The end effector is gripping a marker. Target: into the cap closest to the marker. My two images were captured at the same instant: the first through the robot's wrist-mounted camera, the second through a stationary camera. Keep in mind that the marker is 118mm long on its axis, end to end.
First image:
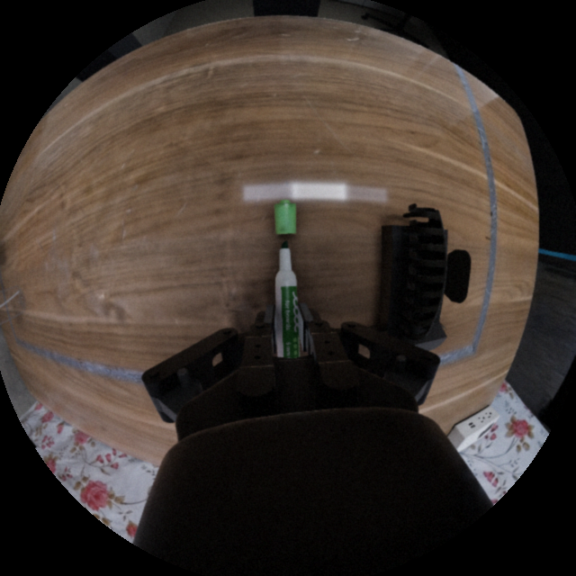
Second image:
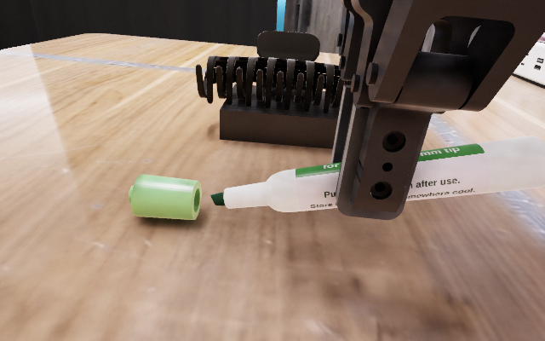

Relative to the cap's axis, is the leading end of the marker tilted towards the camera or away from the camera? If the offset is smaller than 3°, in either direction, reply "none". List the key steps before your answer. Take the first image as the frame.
If it were straight, the marker would be seen about 91° from end-on
It's seen about 77° from end-on
Its back end leans 91 - 77 = 14° towards the camera, so its leading end points away from the camera
Answer: away
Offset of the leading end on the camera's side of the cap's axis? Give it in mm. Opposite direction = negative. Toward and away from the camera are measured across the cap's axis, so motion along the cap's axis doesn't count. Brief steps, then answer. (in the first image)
The first image: leading end at (285, 240), cap at (286, 233)
The second image: leading end at (210, 198), cap at (196, 200)
Let g be the gap along the axis, d the offset away from the first image's camera, and s the offset to the right in the first image
s ≈ -0.6 mm
In the first image it looks 5.5 mm out along the axis: 1.0 g + 0.02 d = 5.5
In the second image it looks -1.2 mm across the axis (down is positive): 0.82 d - 0.57 s = -1.2
Solving: g = 5.5 mm, d = -1.9 mm
Answer: 1.9
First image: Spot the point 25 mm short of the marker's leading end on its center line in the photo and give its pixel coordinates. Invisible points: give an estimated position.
(286, 273)
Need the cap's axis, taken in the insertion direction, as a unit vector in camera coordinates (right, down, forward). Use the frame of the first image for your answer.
[-0.03, -0.97, -0.24]
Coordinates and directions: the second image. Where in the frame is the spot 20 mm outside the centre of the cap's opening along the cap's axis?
(246, 204)
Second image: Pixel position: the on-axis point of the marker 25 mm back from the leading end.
(272, 191)
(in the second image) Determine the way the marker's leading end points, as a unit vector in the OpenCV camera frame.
[-0.98, 0.13, 0.14]
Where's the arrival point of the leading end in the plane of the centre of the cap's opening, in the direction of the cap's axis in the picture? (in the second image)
(196, 197)
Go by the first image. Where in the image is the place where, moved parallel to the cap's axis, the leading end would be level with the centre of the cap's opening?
(285, 233)
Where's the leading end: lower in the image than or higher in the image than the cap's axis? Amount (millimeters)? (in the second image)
1.2 mm higher
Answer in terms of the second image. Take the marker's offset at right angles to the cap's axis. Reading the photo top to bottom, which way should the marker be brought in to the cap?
Toward the bottom
